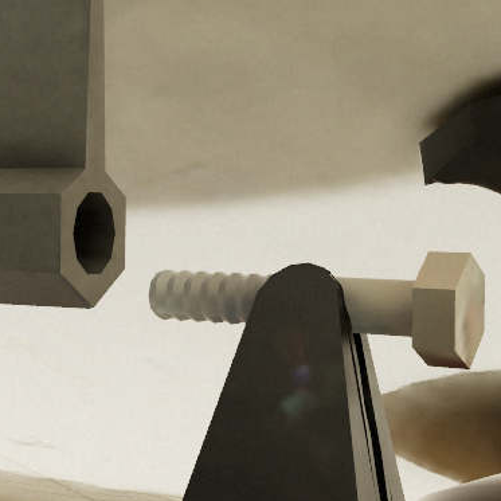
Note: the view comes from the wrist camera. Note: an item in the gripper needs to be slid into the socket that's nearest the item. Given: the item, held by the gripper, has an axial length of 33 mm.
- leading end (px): (159, 294)
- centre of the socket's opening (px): (94, 233)
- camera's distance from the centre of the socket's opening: 13.2 cm
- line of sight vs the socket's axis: 59.9°
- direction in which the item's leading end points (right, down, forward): [-0.86, -0.06, 0.51]
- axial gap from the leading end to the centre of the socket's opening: 8.3 mm
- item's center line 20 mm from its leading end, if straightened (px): (339, 302)
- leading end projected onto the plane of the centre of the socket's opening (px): (92, 290)
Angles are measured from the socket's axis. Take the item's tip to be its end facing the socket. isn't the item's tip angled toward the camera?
no
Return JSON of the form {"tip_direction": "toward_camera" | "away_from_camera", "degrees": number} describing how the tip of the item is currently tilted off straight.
{"tip_direction": "away_from_camera", "degrees": 3.6}
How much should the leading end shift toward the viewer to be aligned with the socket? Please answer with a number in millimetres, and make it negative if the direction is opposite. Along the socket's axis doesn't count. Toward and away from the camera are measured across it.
0.0
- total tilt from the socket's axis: 3.7°
